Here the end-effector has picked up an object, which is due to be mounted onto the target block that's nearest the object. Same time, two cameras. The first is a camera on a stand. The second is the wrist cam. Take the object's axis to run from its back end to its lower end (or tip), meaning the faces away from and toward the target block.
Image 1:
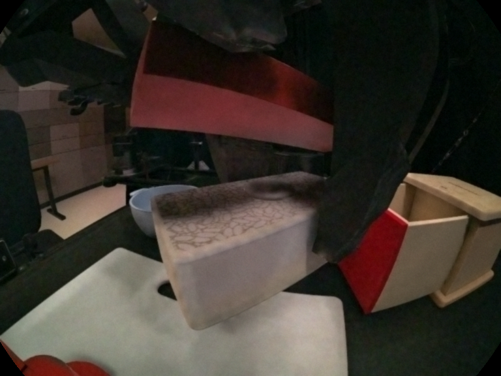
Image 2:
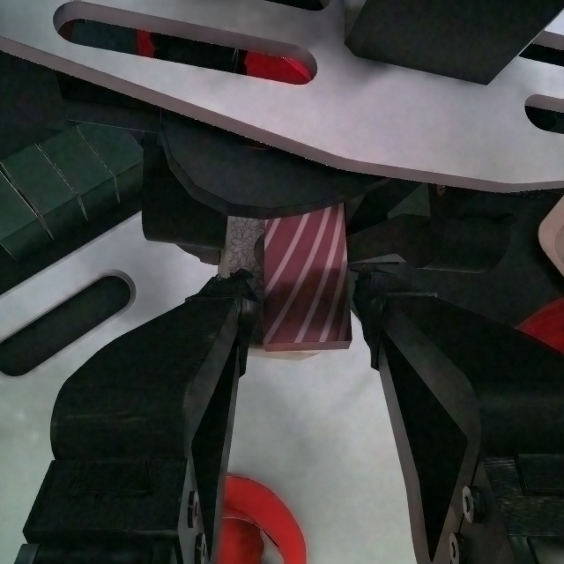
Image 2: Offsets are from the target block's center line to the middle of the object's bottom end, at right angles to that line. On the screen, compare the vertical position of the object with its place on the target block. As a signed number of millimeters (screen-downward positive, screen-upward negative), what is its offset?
+1.3 mm
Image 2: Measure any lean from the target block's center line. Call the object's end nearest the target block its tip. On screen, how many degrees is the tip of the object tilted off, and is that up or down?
8°, down
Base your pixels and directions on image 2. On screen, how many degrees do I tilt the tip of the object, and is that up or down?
8°, up
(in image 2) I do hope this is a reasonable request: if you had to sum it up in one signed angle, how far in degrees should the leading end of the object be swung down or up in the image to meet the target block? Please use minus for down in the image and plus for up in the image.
+8°
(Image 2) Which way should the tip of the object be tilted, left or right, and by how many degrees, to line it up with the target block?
Left, 15 degrees
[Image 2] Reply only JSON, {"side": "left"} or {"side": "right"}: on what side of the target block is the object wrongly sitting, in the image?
{"side": "right"}
